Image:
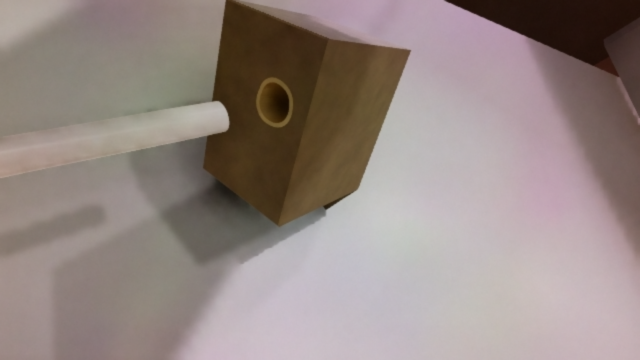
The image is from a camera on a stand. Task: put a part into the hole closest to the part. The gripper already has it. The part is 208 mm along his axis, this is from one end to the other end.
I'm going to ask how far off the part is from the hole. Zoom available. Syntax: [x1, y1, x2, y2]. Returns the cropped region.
[90, 0, 310, 220]
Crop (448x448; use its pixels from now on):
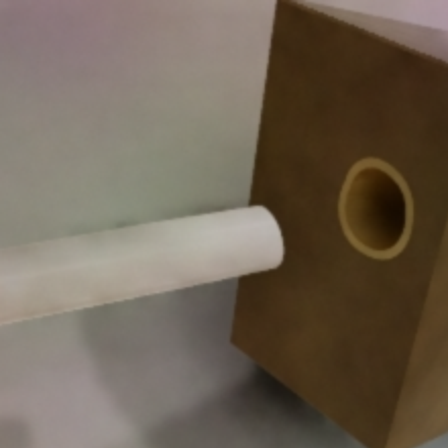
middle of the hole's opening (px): (374, 210)
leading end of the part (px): (265, 237)
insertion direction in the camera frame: [0.60, -0.23, 0.77]
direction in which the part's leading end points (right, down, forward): [0.68, -0.28, 0.68]
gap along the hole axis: 16.7 mm
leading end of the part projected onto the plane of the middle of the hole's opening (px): (361, 226)
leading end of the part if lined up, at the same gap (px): (278, 218)
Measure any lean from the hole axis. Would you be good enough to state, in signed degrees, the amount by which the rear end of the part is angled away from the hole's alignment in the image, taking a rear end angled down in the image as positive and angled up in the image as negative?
+3.8°
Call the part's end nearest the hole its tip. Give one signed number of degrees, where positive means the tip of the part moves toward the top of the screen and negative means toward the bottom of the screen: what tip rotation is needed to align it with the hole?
-3.8
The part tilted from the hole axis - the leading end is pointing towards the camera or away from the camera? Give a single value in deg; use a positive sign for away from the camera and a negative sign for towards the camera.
-6.8
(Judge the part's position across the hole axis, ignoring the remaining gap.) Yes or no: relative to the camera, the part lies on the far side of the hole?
Yes
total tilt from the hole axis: 7.8°
